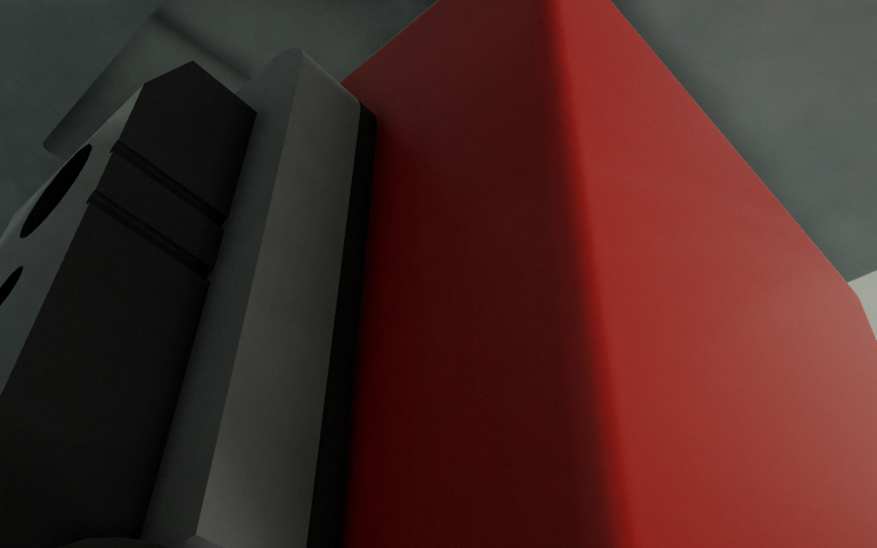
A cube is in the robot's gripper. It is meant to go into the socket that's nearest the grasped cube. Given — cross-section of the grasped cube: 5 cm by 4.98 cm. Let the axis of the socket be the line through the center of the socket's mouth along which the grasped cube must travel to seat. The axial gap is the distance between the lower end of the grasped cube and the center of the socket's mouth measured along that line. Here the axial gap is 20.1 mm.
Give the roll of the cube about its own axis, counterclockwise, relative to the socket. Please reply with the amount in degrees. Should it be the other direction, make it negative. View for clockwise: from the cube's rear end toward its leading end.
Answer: -4
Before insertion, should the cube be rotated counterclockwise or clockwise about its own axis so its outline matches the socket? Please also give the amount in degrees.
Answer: Counterclockwise, 4°
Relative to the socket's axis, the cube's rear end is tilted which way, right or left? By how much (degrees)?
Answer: Left, 1°
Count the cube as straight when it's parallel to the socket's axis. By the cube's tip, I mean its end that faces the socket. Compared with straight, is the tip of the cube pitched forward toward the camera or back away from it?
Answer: The tip is pitched back away from the camera.
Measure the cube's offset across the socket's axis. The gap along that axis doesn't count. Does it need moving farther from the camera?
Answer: Yes.
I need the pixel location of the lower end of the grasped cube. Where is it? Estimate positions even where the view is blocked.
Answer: (493, 275)
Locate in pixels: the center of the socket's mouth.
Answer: (367, 146)
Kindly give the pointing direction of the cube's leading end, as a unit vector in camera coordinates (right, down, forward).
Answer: [0.03, -0.71, 0.70]
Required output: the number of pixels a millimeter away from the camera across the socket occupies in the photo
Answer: 6.2
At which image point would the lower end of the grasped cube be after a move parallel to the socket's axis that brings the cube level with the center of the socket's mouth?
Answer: (491, 124)
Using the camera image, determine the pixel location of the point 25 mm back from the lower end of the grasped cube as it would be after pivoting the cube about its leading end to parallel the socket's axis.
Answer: (498, 532)
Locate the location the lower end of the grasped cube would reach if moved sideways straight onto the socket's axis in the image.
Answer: (353, 294)
